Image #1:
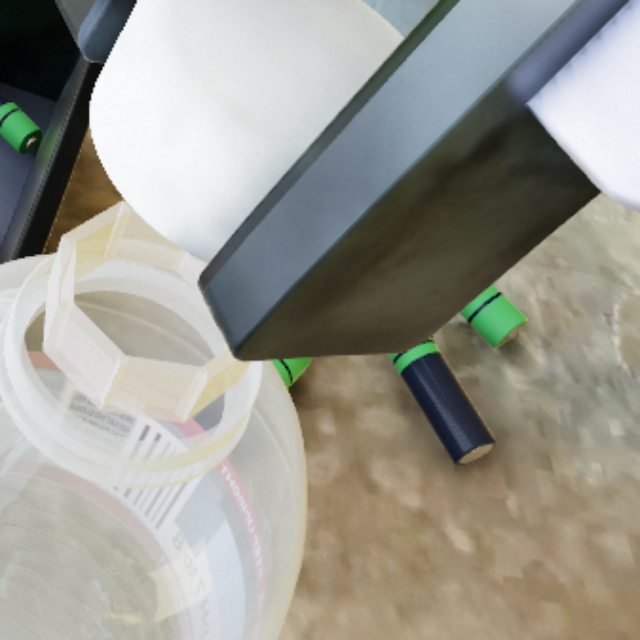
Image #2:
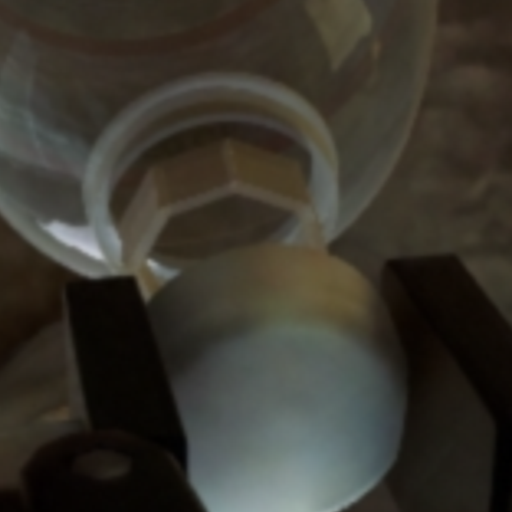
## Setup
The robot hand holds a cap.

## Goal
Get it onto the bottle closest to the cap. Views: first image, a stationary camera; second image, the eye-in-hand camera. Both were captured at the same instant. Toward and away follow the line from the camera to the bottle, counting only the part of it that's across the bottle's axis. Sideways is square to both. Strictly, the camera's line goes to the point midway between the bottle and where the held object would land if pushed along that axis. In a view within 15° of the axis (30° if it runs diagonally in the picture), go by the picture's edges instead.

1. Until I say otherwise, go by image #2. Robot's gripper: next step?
Tilt the cap's rear end 3° left and 7° away from the camera, pivoting on its leading end. Move the cap 1.7 mm away from the camera. Then slide it straight on.
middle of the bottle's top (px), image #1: [162, 286]
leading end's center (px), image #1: [240, 158]
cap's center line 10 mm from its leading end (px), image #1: [299, 67]
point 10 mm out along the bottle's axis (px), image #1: [193, 218]
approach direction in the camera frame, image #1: [-0.20, 0.54, 0.82]
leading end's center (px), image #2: [256, 364]
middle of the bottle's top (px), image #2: [228, 267]
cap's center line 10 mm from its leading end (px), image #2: [275, 423]
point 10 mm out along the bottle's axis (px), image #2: [241, 328]
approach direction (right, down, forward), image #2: [-0.03, -0.71, 0.70]
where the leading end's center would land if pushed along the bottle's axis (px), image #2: [231, 253]
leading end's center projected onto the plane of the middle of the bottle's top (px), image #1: [180, 285]
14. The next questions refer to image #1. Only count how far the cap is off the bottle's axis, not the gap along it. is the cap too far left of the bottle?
no
